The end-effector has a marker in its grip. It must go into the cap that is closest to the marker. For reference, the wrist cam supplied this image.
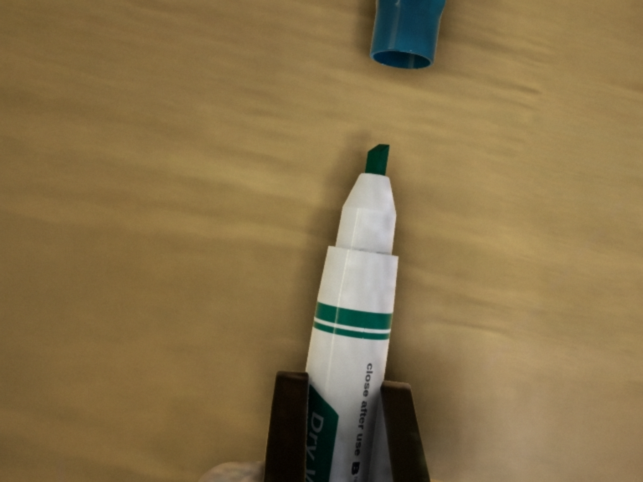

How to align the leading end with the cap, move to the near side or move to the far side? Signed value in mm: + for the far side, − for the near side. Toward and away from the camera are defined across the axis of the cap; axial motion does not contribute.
2
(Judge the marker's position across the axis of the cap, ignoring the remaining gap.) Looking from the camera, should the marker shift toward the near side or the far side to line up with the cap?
Far side
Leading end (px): [381, 142]
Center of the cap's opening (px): [401, 60]
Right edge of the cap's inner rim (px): [430, 63]
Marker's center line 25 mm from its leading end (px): [364, 253]
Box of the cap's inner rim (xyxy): [373, 51, 430, 68]
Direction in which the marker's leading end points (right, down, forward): [0.15, -0.99, 0.00]
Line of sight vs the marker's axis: 81°
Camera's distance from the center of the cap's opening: 15.3 cm
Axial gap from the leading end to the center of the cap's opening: 19 mm
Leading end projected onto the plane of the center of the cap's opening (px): [394, 56]
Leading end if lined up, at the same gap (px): [389, 145]
